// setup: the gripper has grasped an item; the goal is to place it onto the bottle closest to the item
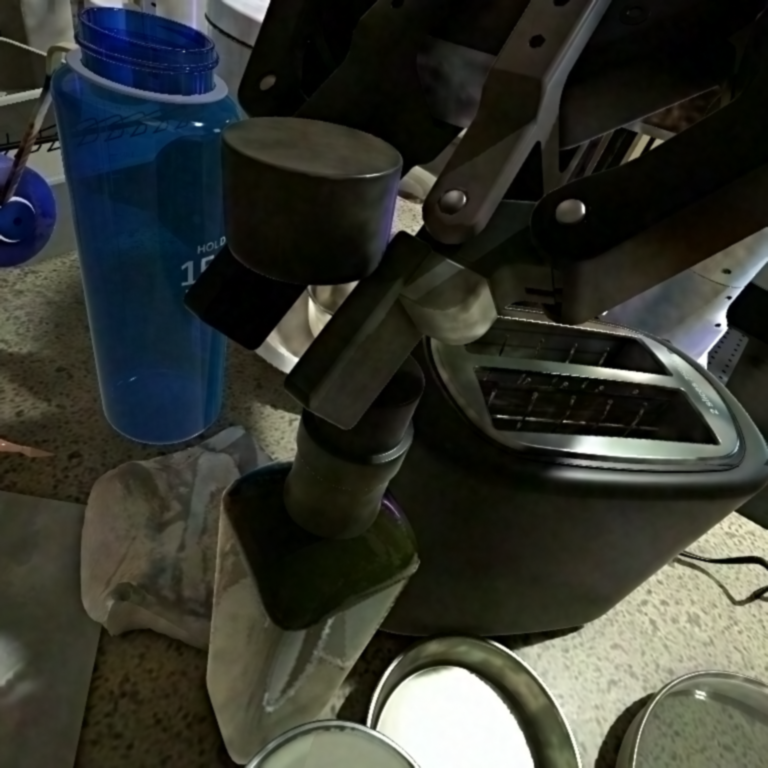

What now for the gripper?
Tilt the item's top 6 degrees right and 3 degrees to the near side, pivoting on its leading end. Shift the item 20.8 mm right and 4.4 mm to the far side. Then slide it straight on.
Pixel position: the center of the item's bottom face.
[307, 247]
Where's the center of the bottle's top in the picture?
[376, 369]
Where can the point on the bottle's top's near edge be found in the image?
[370, 405]
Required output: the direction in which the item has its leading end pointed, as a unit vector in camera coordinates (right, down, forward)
[-0.16, 0.75, 0.64]
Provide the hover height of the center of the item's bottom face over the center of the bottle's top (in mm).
28.6 mm
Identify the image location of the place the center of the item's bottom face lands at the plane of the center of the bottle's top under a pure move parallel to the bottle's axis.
[287, 357]
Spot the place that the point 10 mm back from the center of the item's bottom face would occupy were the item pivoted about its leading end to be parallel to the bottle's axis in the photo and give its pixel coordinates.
[316, 198]
